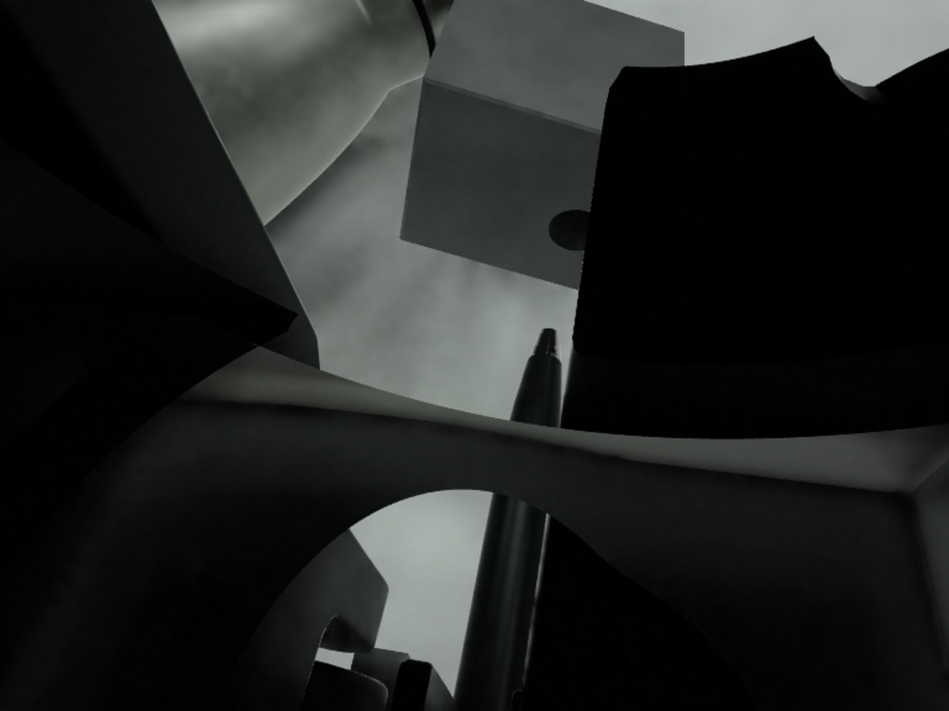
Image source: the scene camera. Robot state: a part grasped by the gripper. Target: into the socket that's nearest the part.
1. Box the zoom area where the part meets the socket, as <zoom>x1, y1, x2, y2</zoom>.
<zoom>350, 130, 710, 490</zoom>
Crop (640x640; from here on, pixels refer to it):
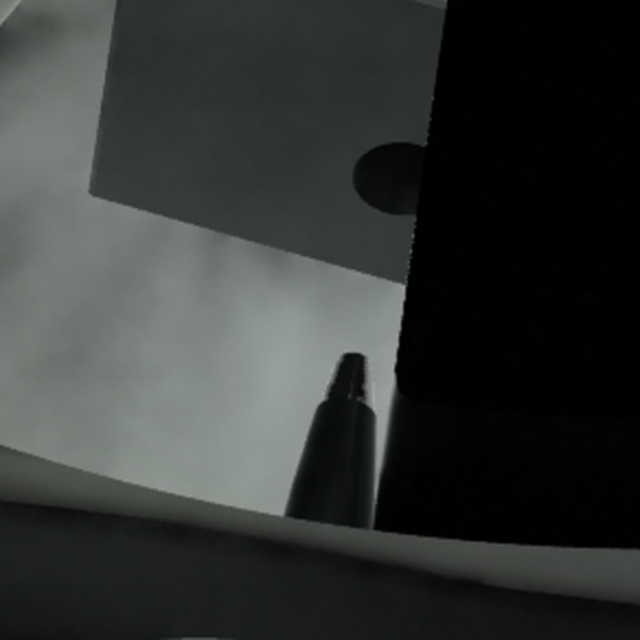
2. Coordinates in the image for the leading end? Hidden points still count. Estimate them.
(355,360)
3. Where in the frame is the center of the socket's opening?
(401,180)
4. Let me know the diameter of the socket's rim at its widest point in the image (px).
100 px
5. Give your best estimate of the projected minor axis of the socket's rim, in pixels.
72 px
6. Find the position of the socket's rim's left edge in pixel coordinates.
(352,174)
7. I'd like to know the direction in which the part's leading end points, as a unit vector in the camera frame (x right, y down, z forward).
[0.20, -0.80, 0.57]
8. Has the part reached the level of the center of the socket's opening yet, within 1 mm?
No
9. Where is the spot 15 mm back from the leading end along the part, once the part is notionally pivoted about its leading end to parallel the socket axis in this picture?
(335,491)
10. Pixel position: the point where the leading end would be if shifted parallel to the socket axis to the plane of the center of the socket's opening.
(378,207)
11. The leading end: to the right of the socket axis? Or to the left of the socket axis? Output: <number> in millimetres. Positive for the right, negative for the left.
-2
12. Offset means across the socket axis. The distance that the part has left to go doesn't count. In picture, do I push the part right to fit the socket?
Yes
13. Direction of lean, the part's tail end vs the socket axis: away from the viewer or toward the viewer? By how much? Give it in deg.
Toward, 1.4°
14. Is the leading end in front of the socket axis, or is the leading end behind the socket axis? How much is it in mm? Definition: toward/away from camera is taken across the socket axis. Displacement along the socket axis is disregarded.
Behind, 4 mm
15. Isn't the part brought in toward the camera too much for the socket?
No
